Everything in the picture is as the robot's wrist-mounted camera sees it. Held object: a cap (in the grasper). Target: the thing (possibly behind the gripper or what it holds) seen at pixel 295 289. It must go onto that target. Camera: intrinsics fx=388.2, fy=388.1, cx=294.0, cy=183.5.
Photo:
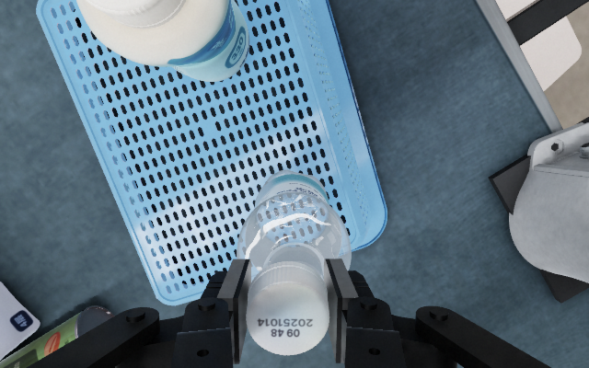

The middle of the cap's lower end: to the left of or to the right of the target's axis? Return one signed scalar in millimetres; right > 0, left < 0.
-3.1

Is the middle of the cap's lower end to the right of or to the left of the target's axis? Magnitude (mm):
Left, 3.1 mm

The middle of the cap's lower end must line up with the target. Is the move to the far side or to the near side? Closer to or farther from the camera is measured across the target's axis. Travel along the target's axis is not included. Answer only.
Far side

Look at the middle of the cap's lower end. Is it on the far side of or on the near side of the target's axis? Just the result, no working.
Near side

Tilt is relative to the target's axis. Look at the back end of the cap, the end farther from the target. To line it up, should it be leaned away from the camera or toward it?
Toward it

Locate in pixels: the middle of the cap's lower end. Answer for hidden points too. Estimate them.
(287, 297)

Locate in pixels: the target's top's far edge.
(296, 316)

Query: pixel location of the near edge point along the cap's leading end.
(287, 260)

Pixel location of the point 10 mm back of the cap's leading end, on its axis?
(287, 312)

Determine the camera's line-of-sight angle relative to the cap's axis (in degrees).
30.5°

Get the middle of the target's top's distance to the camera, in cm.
16.8 cm

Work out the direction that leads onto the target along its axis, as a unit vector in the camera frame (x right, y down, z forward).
[-0.02, -0.18, 0.98]

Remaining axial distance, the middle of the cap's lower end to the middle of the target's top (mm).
14.6 mm

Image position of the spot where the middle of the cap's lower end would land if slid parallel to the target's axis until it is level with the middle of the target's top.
(287, 281)
